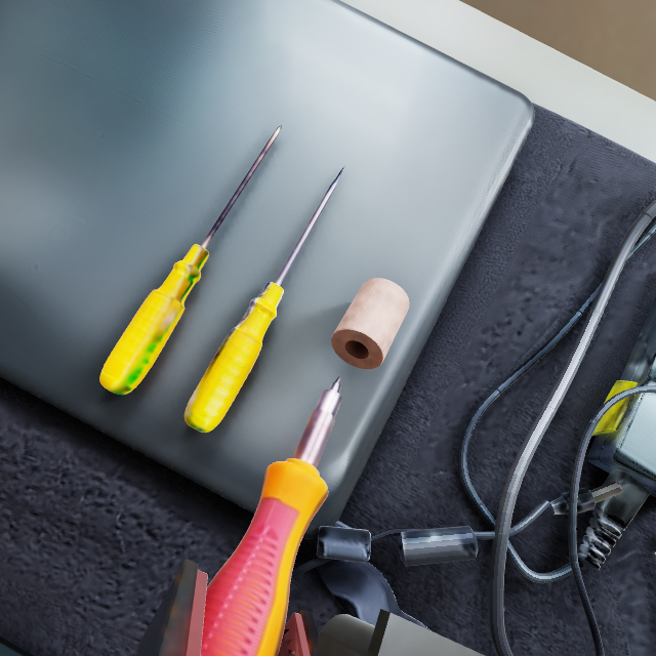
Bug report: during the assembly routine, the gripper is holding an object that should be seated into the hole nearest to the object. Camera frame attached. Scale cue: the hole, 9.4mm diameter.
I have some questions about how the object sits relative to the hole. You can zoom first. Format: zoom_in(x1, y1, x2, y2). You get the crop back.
zoom_in(270, 310, 430, 470)
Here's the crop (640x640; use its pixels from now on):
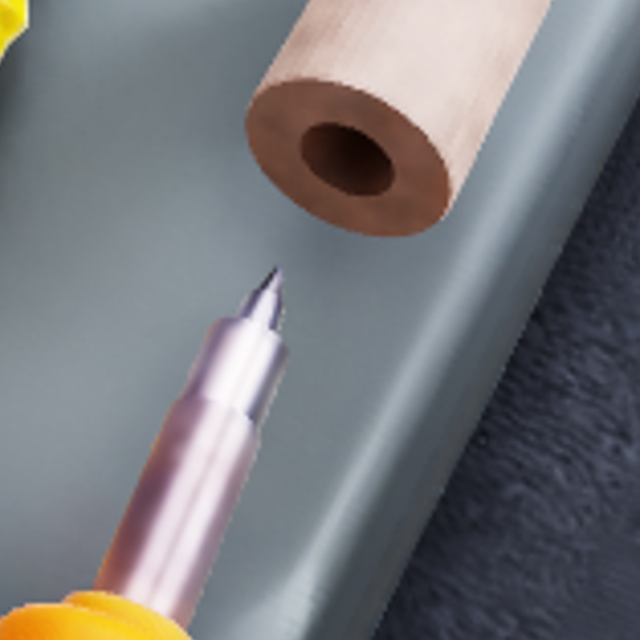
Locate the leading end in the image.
(279, 269)
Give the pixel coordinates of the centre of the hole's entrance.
(346, 160)
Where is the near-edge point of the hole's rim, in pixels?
(361, 132)
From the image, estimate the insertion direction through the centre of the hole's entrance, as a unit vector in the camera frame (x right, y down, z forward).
[0.41, -0.67, 0.61]
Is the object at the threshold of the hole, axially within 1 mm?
No
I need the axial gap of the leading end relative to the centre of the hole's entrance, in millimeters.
16.5
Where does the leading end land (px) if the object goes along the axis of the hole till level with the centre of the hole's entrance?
(351, 136)
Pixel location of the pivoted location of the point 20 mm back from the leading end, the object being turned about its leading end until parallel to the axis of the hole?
(179, 452)
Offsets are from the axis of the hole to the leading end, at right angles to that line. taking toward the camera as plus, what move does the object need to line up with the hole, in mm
-3.4 mm
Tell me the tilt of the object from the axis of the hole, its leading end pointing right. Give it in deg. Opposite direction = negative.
-5
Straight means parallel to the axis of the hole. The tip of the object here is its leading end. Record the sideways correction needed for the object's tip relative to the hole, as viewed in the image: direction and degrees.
Right, 5°
